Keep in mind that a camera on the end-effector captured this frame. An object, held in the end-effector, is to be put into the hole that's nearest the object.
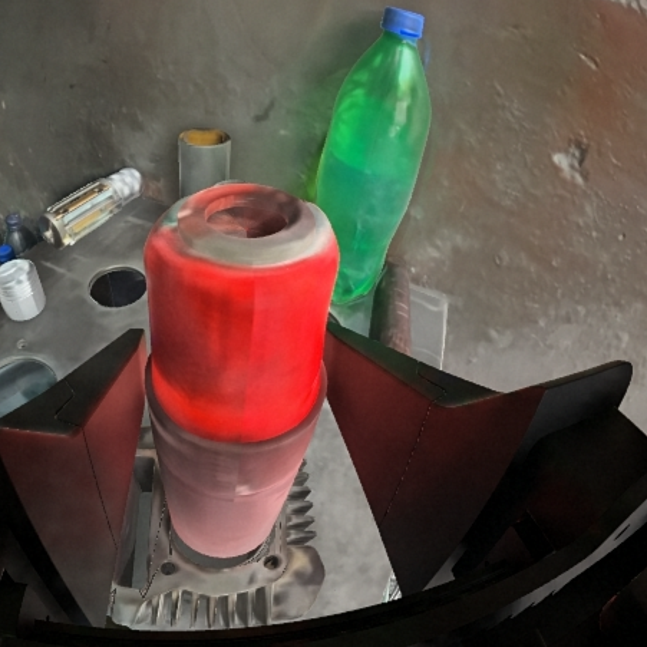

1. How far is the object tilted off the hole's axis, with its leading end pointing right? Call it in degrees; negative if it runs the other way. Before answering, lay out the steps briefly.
Leading end at (223, 509)
50 mm back along its center line: (228, 457)
If it were straight, that would be at (232, 472)
The difference has a component of 3.4 px left
At about 2.98 px/mm, that's 3.4 / 2.98 = 1.1 mm
Its top leans asin(1.1 / 50) = 1° that way, so its leading end points right
=> 1
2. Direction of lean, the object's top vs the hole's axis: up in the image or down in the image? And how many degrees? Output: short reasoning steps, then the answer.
Leading end at (223, 509)
50 mm back along its center line: (228, 457)
If it were straight, that would be at (232, 472)
The difference has a component of 16.0 px up in the image
At about 2.7 px/mm, that's 16.0 / 2.7 = 5.9 mm
Its top leans asin(5.9 / 50) = 7° that way, so its leading end points down in the image
=> Up, 7°
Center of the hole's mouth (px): (219, 524)
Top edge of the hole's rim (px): (218, 481)
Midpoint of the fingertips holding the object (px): (225, 344)
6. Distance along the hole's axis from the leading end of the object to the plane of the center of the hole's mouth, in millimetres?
Hard to tell from nearly end-on: about 21 to 44 mm. A side view would help.
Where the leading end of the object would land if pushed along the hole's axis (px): (219, 523)
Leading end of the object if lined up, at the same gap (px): (223, 509)
